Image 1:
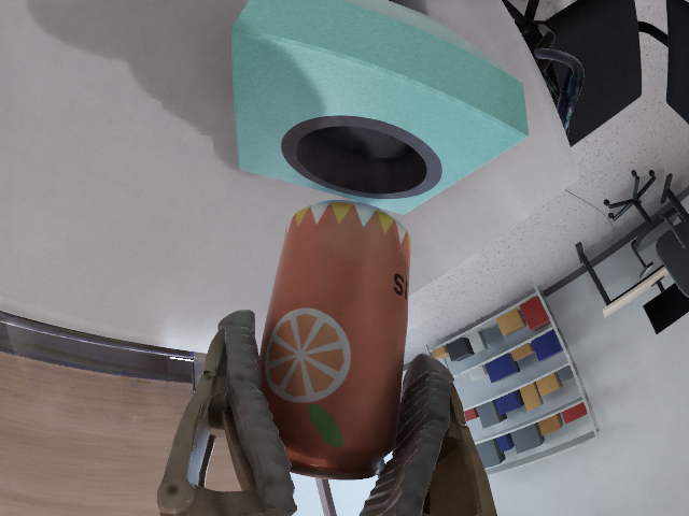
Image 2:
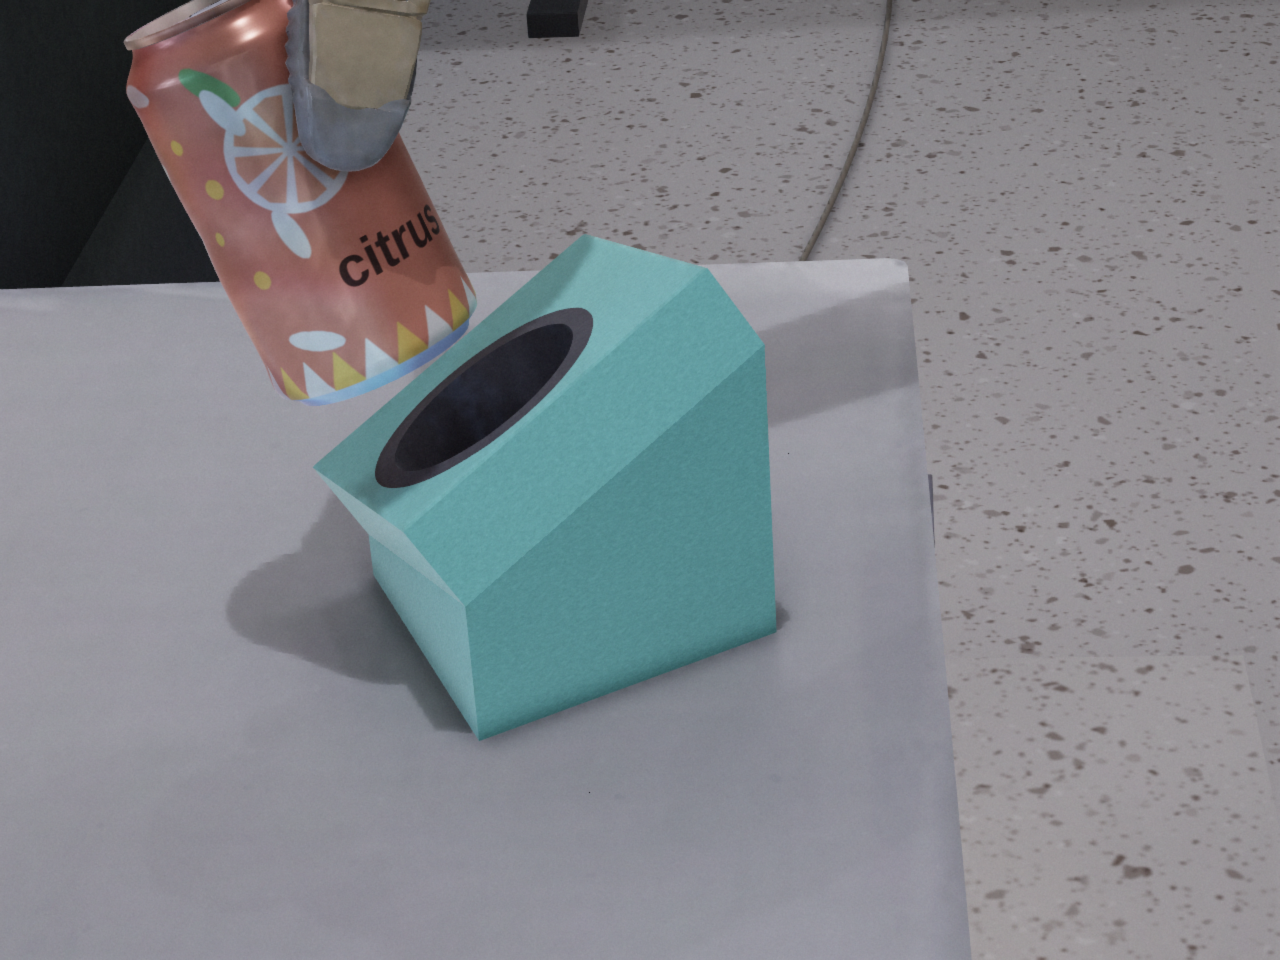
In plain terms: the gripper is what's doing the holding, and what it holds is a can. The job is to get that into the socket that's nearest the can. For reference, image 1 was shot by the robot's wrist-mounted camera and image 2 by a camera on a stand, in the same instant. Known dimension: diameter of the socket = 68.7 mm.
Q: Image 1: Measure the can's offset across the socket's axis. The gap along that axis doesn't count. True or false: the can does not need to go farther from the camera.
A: True
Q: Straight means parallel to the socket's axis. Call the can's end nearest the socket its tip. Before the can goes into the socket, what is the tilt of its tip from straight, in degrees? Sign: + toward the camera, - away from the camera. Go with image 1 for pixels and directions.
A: -12.5°
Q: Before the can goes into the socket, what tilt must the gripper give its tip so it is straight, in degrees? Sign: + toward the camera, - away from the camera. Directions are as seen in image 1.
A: +12.5°
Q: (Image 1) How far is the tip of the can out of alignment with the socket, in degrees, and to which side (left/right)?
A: 3.0 degrees, left
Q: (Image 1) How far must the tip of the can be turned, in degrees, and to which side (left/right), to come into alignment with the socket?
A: 3.0 degrees, right
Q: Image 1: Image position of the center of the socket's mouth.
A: (360, 165)
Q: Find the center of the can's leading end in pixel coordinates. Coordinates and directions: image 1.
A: (349, 228)
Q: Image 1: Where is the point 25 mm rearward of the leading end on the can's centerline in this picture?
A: (343, 270)
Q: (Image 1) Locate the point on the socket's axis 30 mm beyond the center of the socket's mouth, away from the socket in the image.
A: (349, 218)
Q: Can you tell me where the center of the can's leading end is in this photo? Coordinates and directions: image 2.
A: (386, 364)
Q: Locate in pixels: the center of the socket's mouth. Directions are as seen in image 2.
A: (483, 396)
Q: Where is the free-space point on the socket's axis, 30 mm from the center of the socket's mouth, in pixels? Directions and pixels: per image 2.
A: (424, 323)
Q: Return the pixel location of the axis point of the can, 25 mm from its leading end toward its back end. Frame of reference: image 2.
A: (350, 291)
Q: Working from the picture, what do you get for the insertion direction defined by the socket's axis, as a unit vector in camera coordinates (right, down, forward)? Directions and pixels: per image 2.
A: [0.58, 0.74, 0.35]
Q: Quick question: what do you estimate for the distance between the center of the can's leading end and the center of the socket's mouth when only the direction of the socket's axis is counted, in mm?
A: 29.4
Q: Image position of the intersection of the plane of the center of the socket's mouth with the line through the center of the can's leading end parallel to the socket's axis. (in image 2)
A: (444, 435)
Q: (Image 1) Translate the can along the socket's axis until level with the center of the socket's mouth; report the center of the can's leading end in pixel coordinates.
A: (358, 180)
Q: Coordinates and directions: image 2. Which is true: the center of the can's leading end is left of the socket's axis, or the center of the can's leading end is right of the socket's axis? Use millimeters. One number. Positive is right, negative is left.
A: -16.9
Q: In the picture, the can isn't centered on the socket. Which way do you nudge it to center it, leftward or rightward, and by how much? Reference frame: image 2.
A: Rightward, 16.9 mm
